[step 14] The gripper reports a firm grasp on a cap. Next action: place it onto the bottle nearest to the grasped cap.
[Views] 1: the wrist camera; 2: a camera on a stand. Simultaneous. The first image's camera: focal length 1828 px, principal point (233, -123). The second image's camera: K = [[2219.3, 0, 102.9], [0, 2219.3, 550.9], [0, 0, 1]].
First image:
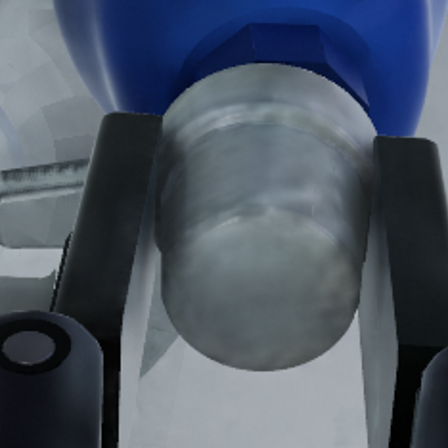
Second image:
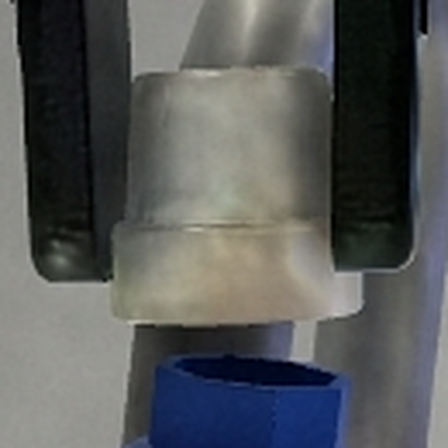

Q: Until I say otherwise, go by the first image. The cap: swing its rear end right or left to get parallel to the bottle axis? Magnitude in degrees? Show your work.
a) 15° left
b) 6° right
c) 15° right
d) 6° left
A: Leading end at (266, 161)
20 mm back along its center line: (262, 274)
If it were straight, that would be at (285, 276)
The difference has a component of 22.2 px left
At about 10.26 px/mm, that's 22.2 / 10.26 = 2.2 mm
Its rear end leans asin(2.2 / 20) = 6° that way, so its leading end points right
So: b
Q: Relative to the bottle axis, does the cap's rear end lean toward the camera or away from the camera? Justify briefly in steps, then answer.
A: Leading end at (266, 161)
20 mm back along its center line: (262, 274)
If it were straight, that would be at (285, 276)
The difference has a component of 5.7 px toward the camera
At about 8.32 px/mm, that's 5.7 / 8.32 = 0.7 mm
Its rear end leans asin(0.7 / 20) = 2° that way, so its leading end points away from the camera
So: Toward
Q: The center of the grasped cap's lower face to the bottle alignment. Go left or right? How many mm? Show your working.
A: Leading end at (266, 161), bottle at (282, 133)
Gap along the axis ≈ 5.3 mm
Pushed straight on, it lands at (261, 134)
Its miss has a component of 20.5 px left
Scale that way ≈ 9.08 px/mm
Offset = 20.5 / 9.08 = 2.3 mm
So: Right, 2.3 mm
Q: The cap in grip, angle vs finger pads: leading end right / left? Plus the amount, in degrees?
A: Left, 1°
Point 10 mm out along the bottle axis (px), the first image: (292, 185)
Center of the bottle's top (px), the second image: (254, 370)
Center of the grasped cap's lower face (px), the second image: (236, 314)
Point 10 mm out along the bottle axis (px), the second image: (263, 269)
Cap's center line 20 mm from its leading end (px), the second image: (232, 108)
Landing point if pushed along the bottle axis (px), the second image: (231, 367)
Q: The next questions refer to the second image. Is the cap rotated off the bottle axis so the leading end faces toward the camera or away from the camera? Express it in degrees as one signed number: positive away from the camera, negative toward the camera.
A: -1
